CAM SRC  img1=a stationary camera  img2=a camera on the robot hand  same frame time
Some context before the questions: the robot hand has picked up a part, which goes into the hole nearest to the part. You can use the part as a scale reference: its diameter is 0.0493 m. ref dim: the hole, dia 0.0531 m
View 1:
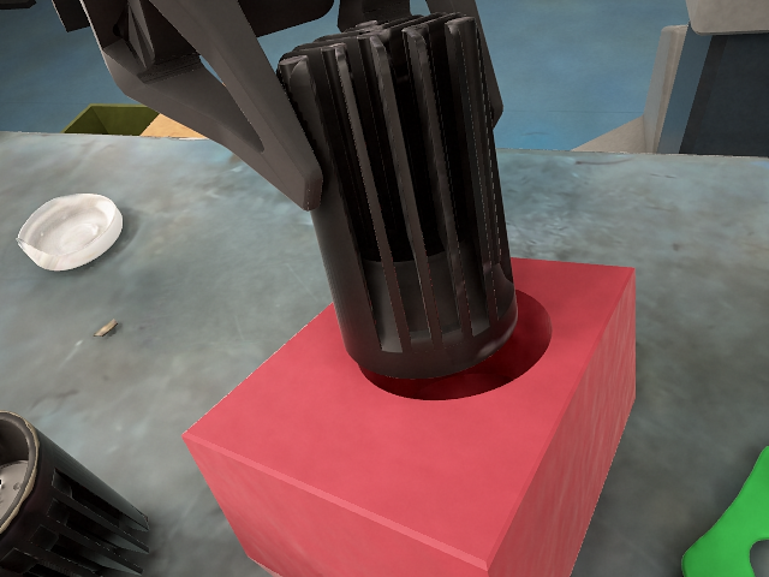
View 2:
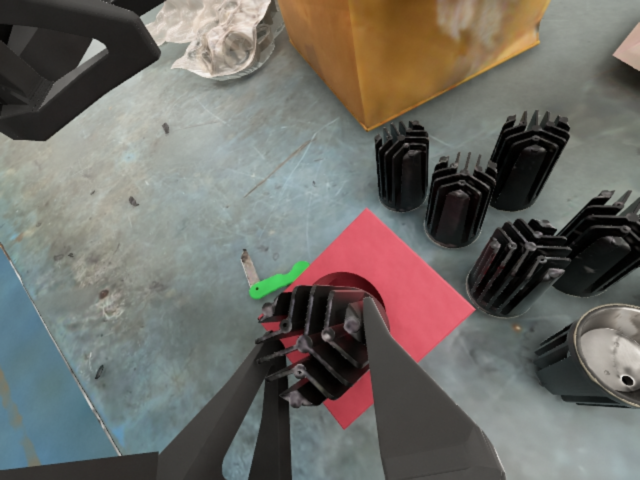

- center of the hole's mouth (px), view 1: [450, 333]
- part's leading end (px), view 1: [428, 319]
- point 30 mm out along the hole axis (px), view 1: [430, 234]
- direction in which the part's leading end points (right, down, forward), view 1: [0.20, 0.83, 0.53]
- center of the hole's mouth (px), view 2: [341, 315]
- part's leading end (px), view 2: [347, 328]
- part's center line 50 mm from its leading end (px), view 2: [323, 337]
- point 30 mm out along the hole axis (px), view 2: [329, 321]
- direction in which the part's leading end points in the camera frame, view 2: [0.30, 0.20, 0.93]
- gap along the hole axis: 1.7 mm
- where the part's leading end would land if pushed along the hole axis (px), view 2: [348, 328]
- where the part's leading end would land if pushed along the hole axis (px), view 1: [429, 324]
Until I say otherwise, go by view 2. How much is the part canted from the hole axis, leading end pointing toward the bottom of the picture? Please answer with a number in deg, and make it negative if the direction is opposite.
3
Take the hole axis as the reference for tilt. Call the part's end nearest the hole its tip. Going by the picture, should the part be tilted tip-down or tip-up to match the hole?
tip-up
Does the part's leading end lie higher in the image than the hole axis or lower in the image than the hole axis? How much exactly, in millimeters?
lower, 7.3 mm
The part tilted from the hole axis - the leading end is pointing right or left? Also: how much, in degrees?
right, 1 degree
